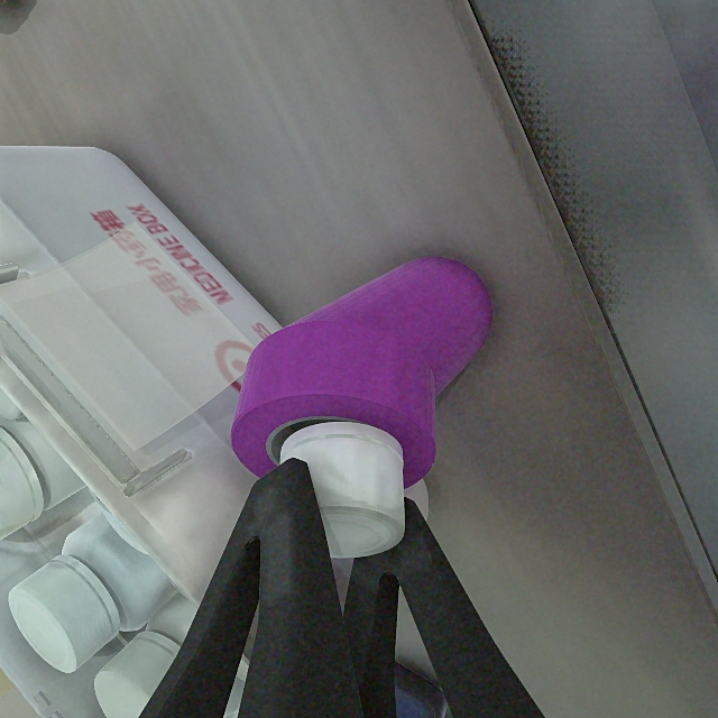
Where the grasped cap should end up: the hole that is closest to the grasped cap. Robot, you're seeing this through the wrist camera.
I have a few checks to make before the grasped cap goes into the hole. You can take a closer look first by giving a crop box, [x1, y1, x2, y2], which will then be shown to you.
[190, 330, 420, 560]
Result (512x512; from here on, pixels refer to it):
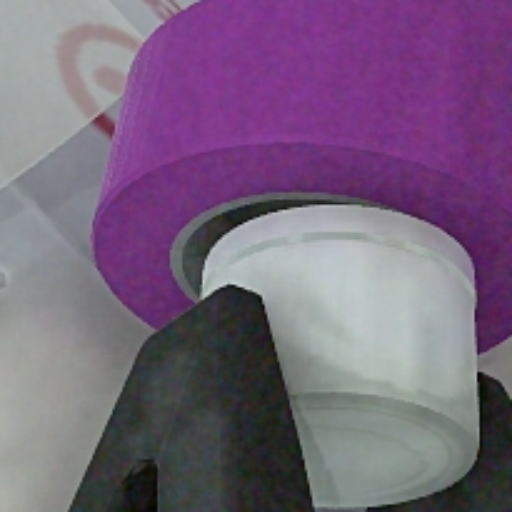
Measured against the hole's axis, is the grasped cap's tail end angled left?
no
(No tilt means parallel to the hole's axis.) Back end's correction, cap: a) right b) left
b
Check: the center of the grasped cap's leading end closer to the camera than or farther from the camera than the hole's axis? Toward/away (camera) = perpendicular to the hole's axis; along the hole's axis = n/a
closer
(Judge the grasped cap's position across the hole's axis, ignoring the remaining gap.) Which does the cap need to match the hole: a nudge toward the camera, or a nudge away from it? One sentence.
It needs a nudge away from the camera.
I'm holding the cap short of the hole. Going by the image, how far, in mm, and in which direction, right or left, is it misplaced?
2 mm, right
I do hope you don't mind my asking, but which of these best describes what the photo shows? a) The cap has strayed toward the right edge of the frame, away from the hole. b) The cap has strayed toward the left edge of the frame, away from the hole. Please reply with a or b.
a
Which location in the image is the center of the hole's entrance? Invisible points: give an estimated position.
(318, 276)
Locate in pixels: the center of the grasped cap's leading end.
(339, 279)
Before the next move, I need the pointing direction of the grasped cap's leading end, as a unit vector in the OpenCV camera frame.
[0.00, -0.77, 0.64]
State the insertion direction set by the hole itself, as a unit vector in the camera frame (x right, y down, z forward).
[0.06, -0.77, 0.64]
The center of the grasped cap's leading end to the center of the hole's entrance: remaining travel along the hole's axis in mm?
1 mm
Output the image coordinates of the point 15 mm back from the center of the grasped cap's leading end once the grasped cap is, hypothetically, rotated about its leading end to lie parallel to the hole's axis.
(325, 425)
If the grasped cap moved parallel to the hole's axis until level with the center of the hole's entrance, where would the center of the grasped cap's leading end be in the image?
(340, 267)
